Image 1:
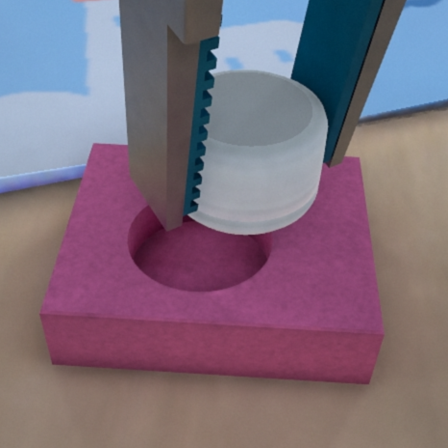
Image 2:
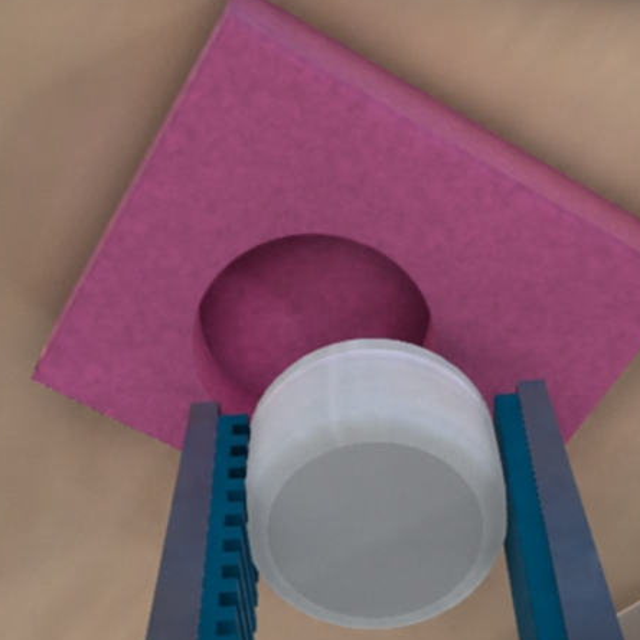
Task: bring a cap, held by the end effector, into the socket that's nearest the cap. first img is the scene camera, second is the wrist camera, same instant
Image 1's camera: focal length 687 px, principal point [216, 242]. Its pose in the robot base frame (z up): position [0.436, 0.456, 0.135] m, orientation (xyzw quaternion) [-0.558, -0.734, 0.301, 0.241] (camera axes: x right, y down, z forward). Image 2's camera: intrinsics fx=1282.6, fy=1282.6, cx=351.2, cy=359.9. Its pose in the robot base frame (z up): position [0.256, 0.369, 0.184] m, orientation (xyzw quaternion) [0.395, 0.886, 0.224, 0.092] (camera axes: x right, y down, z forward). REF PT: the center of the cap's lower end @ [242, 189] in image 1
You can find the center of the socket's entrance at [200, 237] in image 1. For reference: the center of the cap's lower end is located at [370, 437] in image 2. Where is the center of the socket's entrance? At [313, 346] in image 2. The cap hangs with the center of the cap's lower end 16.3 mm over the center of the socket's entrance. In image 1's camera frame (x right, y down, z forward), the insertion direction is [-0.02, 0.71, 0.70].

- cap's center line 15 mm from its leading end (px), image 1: [246, 134]
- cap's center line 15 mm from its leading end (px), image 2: [373, 501]
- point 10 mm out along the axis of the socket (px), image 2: [312, 379]
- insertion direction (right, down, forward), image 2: [-0.01, -0.47, 0.88]
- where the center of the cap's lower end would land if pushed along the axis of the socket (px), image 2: [367, 379]
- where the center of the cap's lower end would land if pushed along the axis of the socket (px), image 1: [239, 241]

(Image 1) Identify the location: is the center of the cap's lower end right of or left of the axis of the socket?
right

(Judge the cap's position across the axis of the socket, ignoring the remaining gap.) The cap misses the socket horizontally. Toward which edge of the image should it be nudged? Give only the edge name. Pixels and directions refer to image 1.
left

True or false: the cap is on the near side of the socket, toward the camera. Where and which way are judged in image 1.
True
